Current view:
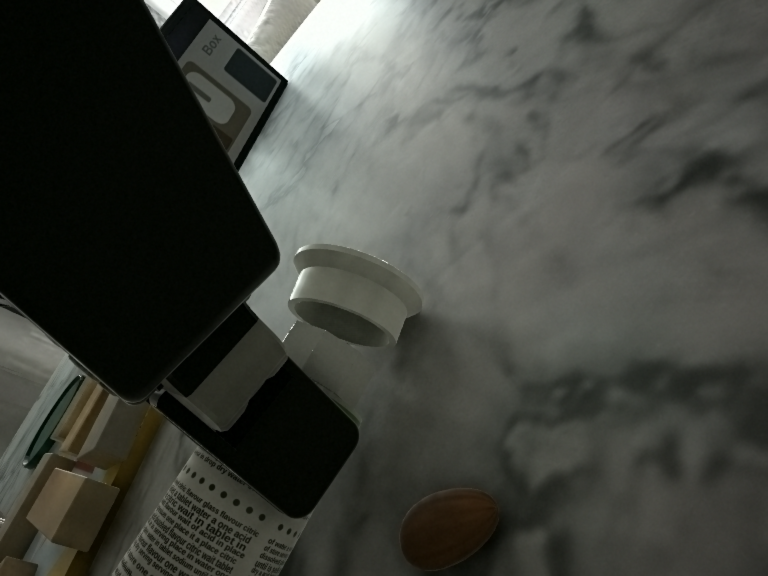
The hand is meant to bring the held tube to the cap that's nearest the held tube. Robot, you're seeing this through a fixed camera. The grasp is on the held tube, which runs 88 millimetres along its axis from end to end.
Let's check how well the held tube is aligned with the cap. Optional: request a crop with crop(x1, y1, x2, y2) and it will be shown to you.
crop(20, 136, 460, 576)
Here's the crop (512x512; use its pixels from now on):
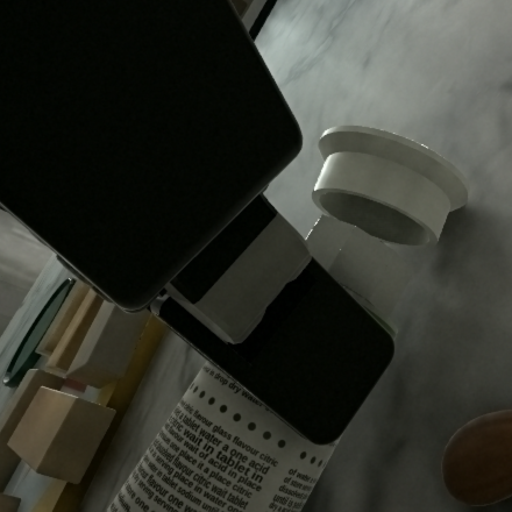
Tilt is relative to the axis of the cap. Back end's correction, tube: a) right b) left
a
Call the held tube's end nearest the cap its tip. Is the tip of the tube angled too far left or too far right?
Too far right
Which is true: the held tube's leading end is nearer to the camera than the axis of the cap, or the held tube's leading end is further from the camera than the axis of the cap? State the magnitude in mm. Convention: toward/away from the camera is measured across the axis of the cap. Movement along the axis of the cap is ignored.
0 mm
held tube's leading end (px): (364, 246)
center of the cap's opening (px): (374, 220)
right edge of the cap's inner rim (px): (429, 241)
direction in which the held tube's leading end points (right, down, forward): [0.47, -0.79, 0.38]
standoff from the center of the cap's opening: 6 mm
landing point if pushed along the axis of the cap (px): (374, 220)
